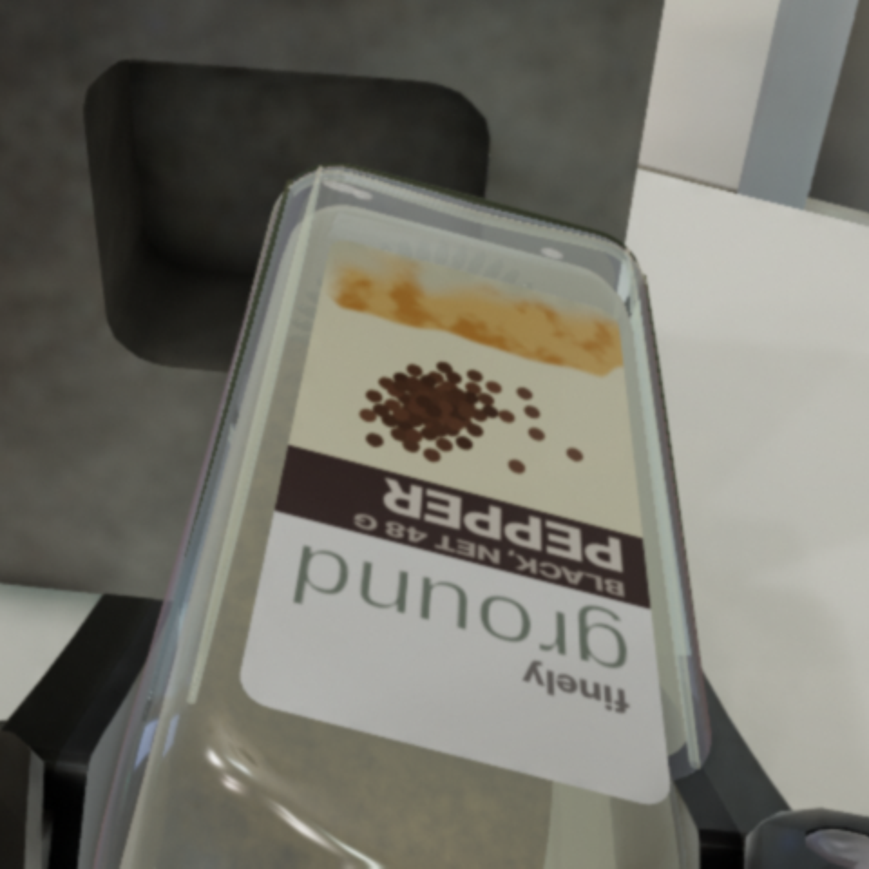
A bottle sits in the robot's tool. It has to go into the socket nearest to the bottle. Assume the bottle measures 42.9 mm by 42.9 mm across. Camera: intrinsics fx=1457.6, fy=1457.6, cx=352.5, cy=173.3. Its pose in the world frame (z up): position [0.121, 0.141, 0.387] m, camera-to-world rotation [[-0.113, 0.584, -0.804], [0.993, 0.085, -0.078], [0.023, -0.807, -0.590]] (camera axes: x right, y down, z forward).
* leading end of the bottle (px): (426, 338)
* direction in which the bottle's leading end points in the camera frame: [0.10, -0.48, 0.87]

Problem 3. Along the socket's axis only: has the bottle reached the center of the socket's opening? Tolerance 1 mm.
no
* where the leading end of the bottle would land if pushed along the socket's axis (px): (432, 288)

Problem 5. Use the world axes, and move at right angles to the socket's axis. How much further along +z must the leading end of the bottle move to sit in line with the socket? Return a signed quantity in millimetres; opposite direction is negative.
6.2

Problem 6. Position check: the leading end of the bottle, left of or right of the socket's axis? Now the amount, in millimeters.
18.7 mm right

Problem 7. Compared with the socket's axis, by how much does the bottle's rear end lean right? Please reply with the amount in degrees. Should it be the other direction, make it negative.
0

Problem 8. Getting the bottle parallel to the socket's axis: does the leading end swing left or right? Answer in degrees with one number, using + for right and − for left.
0

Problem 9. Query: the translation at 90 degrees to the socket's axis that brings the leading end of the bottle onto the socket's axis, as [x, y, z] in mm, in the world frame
[0.0, -18.1, 6.2]

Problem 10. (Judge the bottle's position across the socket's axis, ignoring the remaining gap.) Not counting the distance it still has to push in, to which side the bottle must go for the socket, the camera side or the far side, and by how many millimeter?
To the camera side, 4.2 mm.

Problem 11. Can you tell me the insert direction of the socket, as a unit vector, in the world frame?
[-1.00, 0.00, 0.00]

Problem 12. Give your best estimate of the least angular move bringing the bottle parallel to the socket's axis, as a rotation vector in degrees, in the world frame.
[0, 7, -1]

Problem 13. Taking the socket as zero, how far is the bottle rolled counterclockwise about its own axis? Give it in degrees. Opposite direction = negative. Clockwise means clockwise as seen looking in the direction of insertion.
-13

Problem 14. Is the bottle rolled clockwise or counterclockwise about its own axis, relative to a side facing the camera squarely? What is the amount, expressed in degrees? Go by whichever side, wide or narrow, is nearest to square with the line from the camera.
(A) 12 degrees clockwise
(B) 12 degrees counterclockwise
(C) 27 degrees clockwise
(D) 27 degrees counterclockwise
A

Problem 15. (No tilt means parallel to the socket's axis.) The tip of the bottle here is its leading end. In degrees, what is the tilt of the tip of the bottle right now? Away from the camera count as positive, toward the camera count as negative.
+7°

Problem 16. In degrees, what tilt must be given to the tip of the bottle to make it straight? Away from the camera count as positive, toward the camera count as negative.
-7°

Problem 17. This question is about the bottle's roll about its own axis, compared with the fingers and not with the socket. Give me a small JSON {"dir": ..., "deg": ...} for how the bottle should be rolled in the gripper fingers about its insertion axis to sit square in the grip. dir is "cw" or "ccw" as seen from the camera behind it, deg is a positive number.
{"dir": "ccw", "deg": 12}
